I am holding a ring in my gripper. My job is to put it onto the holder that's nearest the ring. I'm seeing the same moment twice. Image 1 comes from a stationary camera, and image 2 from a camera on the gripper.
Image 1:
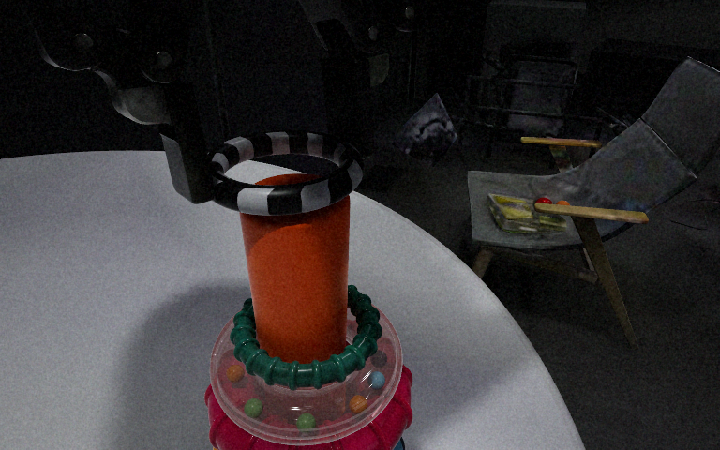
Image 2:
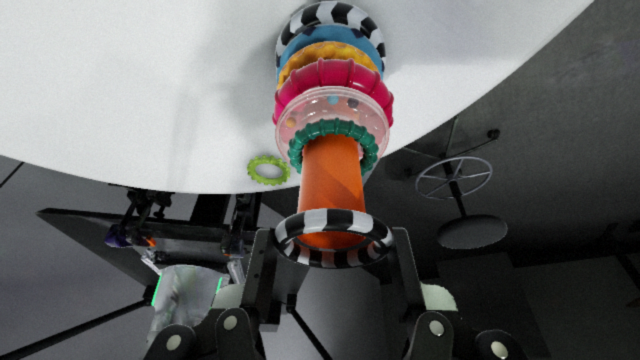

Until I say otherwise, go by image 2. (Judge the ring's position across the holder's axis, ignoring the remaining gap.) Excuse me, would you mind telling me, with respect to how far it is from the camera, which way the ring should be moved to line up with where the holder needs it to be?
Farther from the camera

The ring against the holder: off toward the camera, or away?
toward the camera
